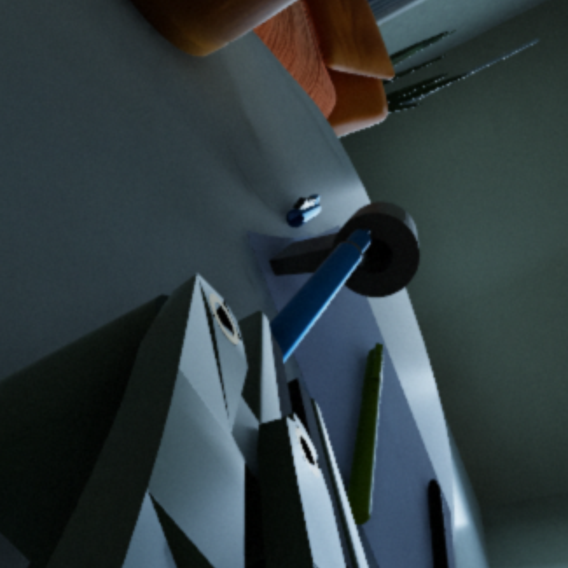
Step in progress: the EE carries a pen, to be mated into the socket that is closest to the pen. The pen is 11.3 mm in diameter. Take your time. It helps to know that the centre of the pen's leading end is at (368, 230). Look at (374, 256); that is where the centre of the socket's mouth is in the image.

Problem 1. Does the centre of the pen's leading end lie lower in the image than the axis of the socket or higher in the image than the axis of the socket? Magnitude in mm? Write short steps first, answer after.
Leading end at (368, 230), socket at (374, 256)
Gap along the axis ≈ 2.9 mm
Pushed straight in, it lands at (368, 229)
Its miss has a component of 27.0 px up in the image
Scale that way ≈ 2.12 px/mm
Offset = 27.0 / 2.12 = 12.7 mm
=> higher, 12.7 mm

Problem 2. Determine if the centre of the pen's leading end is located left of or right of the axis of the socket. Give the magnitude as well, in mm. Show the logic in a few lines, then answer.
Leading end at (368, 230), socket at (374, 256)
Gap along the axis ≈ 2.9 mm
Pushed straight in, it lands at (368, 229)
Its miss has a component of 7.0 px left
Scale that way ≈ 2.18 px/mm
Offset = 7.0 / 2.18 = 3.2 mm
=> left, 3.2 mm

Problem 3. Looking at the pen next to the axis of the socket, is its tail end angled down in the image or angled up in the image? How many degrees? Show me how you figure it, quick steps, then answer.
Leading end at (368, 230)
50 mm back along its center line: (322, 286)
If it were straight, that would be at (355, 254)
The difference has a component of 36.0 px down in the image
At about 2.75 px/mm, that's 36.0 / 2.75 = 13.1 mm
Its tail end leans asin(13.1 / 50) = 15° that way, so its leading end points up in the image
=> down, 15 degrees

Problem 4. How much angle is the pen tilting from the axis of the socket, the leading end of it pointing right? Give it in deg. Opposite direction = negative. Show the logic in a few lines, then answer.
Leading end at (368, 230)
50 mm back along its center line: (322, 286)
If it were straight, that would be at (355, 254)
The difference has a component of 33.6 px left
At about 2.84 px/mm, that's 33.6 / 2.84 = 11.8 mm
Its tail end leans asin(11.8 / 50) = 14° that way, so its leading end points right
=> 14

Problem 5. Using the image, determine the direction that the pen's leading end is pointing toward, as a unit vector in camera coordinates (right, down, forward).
[0.44, -0.47, 0.76]
